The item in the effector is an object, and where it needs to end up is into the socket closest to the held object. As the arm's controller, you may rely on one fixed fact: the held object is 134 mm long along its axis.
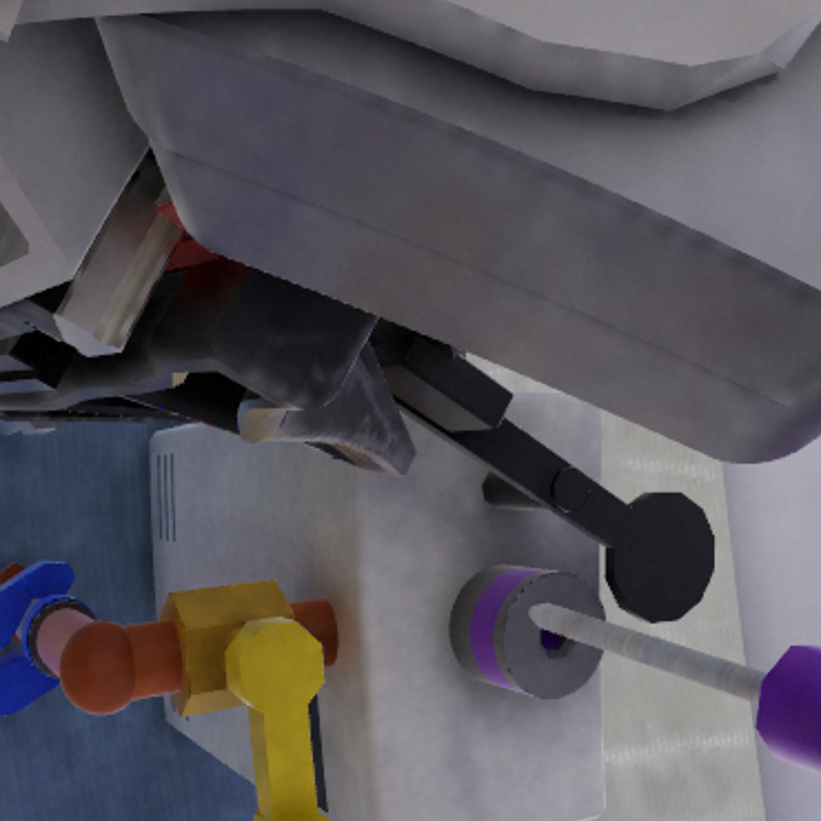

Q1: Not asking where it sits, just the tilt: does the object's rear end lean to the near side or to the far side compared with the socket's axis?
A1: Far side
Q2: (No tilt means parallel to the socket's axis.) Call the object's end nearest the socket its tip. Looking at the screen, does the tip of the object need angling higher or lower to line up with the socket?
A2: Lower
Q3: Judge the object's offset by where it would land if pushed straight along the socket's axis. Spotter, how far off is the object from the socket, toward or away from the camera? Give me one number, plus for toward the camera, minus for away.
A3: +19.4 mm
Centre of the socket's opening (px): [556, 636]
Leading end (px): [534, 612]
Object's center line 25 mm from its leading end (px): [611, 637]
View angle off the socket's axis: 35 degrees
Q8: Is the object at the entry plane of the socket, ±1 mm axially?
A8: No
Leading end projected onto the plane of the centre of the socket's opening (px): [486, 603]
